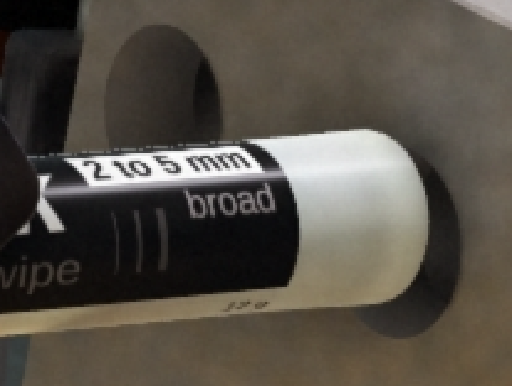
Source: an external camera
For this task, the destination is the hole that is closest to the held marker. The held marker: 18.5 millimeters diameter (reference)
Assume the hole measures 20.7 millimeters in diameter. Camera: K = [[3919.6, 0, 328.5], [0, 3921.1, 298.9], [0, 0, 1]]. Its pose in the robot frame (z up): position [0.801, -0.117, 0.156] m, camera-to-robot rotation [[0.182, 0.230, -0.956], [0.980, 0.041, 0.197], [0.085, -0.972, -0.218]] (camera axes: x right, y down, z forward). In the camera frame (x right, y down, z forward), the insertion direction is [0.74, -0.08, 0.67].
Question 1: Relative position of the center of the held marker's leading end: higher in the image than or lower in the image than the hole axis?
higher

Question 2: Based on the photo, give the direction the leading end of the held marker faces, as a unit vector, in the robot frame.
[-0.51, 0.86, -0.01]

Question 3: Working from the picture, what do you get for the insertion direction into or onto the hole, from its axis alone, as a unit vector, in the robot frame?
[-0.52, 0.85, 0.00]

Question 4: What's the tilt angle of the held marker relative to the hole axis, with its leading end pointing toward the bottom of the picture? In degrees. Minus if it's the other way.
0.7

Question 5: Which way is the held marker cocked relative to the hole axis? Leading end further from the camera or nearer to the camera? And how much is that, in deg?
0.5° nearer

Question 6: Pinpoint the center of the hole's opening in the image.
[393, 241]

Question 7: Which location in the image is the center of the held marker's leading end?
[371, 216]

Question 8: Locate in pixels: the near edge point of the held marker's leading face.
[431, 210]

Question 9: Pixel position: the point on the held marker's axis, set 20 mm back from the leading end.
[226, 228]

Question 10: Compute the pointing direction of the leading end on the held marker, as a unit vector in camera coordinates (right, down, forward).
[0.75, -0.07, 0.66]

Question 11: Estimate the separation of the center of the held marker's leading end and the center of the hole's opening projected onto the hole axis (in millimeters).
4

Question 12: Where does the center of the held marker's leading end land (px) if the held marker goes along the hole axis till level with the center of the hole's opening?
[396, 214]
